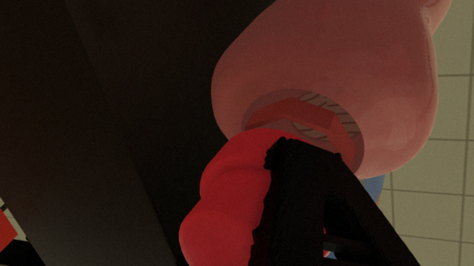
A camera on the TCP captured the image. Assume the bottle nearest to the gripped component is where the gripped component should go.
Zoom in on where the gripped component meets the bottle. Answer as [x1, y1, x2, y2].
[140, 16, 390, 266]
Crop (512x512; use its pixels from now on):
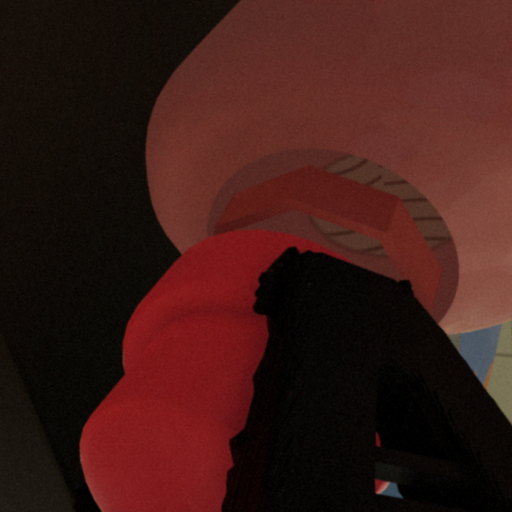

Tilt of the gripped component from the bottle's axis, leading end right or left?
Right

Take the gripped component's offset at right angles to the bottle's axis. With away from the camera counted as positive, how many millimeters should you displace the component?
-5 mm

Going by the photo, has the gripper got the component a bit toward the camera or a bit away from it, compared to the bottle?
A bit away from the camera, 5 mm.

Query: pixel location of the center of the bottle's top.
(309, 299)

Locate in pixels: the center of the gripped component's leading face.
(284, 355)

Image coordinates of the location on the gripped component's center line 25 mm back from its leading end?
(195, 493)

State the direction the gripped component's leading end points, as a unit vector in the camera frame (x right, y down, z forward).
[0.45, -0.50, 0.74]

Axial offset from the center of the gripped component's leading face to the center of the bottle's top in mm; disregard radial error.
6 mm

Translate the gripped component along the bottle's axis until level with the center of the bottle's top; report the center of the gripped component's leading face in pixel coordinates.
(298, 322)

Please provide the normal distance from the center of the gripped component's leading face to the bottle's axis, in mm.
5 mm
